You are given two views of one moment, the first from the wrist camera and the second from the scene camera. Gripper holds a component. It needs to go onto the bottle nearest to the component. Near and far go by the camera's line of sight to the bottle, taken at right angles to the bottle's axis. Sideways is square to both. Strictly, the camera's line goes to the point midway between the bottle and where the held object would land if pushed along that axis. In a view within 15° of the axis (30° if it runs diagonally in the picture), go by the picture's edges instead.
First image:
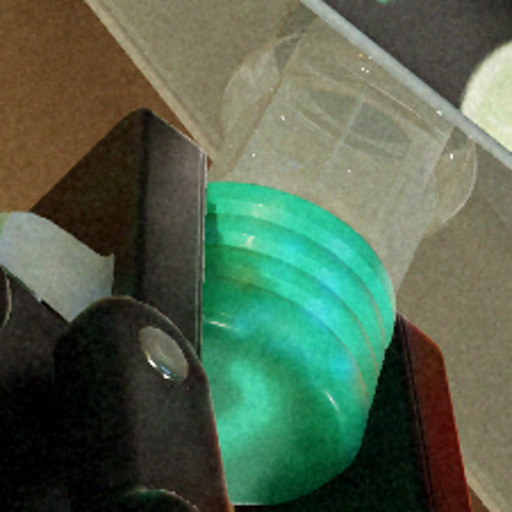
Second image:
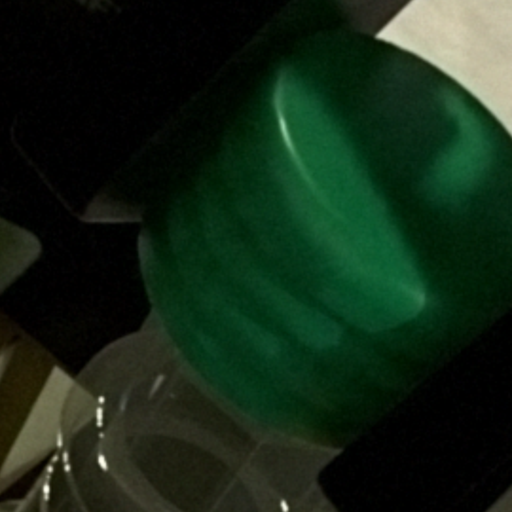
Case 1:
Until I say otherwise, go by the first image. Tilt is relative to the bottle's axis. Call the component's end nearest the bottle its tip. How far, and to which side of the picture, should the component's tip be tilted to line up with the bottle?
7° to the right
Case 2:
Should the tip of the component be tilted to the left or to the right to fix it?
The tip should be tilted to the right.
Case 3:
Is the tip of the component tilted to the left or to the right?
The tip is tilted to the left.
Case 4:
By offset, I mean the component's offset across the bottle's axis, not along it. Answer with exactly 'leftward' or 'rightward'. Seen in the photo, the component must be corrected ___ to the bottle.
rightward
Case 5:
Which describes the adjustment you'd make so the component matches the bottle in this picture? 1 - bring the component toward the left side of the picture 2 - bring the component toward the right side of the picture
2
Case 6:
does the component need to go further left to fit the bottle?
no
